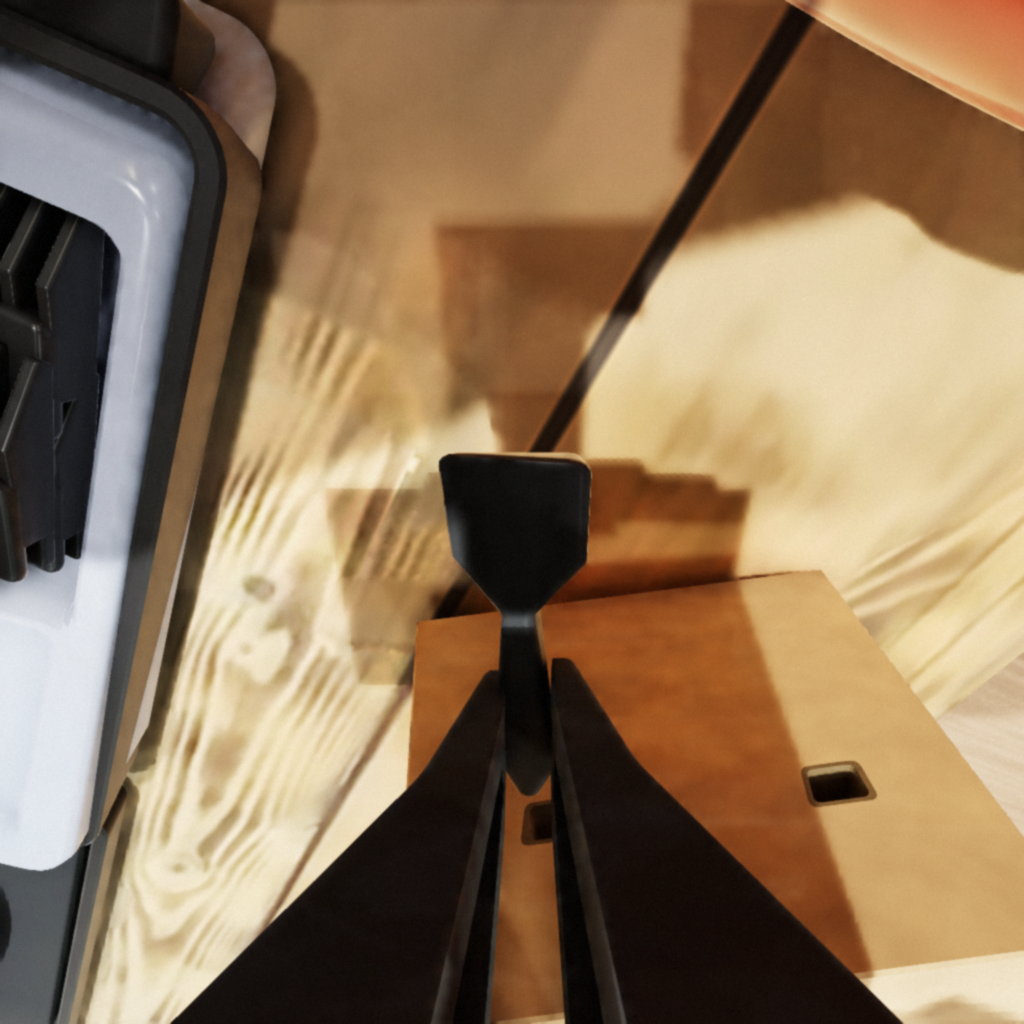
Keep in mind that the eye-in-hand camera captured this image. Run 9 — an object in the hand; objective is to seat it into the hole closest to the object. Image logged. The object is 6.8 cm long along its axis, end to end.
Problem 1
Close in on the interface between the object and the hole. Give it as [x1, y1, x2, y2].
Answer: [360, 620, 700, 960]
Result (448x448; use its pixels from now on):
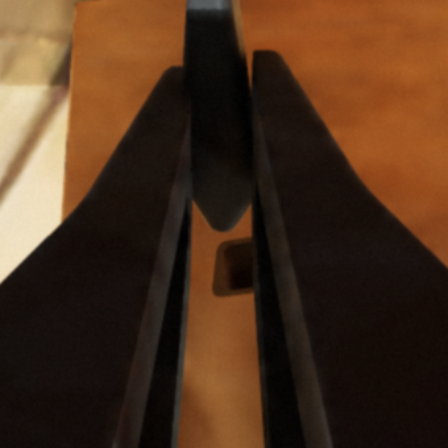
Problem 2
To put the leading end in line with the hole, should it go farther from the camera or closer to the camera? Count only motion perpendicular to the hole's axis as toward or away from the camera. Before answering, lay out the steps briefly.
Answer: Leading end at (226, 220), hole at (254, 263)
Gap along the axis ≈ 16.2 mm
Pushed straight in, it lands at (236, 291)
Its miss has a component of 24.6 px closer to the camera
Scale that way ≈ 6.42 px/mm
Offset = 24.6 / 6.42 = 3.8 mm
Final answer: farther
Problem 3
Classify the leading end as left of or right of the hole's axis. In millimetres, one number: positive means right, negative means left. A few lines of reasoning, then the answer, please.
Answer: Leading end at (226, 220), hole at (254, 263)
Gap along the axis ≈ 16.2 mm
Pushed straight in, it lands at (236, 291)
Its miss has a component of 22.1 px left
Scale that way ≈ 6.91 px/mm
Offset = 22.1 / 6.91 = 3.2 mm
Final answer: -3.2
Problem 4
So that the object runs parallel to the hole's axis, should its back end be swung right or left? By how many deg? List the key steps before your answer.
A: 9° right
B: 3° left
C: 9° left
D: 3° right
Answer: Leading end at (226, 220)
30 mm back along its center line: (218, 59)
If it were straight, that would be at (203, 58)
The difference has a component of 14.9 px right
At about 8.66 px/mm, that's 14.9 / 8.66 = 1.7 mm
Its back end leans asin(1.7 / 30) = 3° that way, so its leading end points left
Final answer: B
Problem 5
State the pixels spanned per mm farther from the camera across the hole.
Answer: 6.3
